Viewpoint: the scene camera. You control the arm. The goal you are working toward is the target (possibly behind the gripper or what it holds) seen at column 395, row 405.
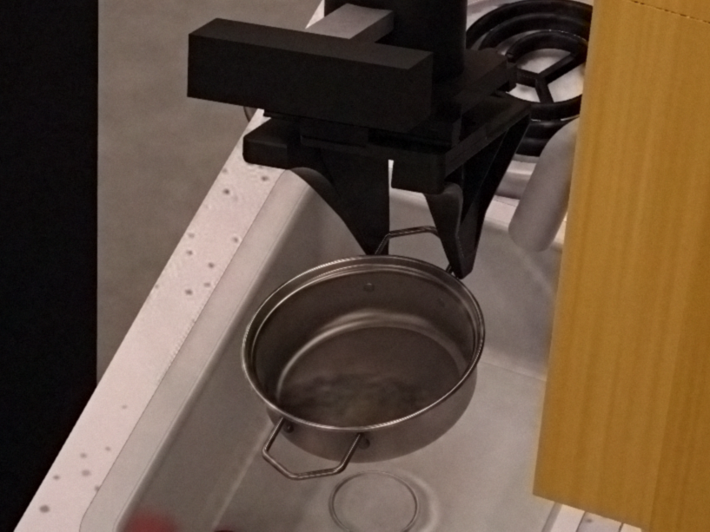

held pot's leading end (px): x=372, y=391
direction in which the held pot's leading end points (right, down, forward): [0.12, 0.74, 0.66]
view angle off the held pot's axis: 45°
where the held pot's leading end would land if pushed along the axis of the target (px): x=370, y=412
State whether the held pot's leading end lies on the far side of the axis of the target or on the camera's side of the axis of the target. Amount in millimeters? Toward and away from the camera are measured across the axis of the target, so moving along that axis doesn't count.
camera's side, 5.4 mm
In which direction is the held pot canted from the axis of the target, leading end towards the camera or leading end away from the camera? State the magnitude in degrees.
towards, 1°
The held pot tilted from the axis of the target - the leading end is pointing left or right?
right
